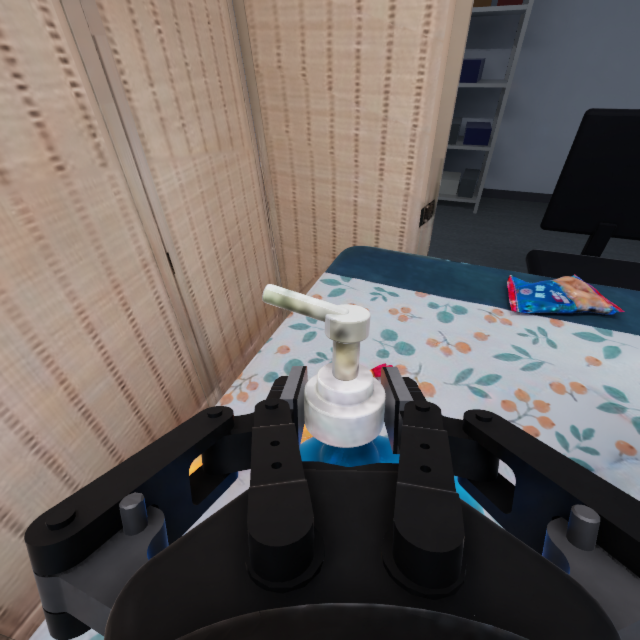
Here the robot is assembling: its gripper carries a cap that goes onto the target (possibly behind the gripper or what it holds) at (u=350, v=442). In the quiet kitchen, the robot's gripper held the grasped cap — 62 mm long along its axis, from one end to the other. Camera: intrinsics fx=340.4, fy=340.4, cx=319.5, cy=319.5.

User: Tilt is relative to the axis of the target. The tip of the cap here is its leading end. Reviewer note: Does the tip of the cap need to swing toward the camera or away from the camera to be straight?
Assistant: The tip needs to swing 14.2° away from the camera.

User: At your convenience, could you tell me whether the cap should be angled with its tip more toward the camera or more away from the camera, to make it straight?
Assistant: Away

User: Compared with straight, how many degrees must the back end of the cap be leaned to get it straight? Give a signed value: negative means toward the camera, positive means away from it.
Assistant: -14.2°

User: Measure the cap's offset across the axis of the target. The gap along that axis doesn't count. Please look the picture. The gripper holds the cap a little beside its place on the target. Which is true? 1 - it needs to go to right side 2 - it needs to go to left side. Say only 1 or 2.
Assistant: 1

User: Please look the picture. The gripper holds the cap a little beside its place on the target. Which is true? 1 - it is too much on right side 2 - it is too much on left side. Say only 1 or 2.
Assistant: 2

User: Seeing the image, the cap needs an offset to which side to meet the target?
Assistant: The right
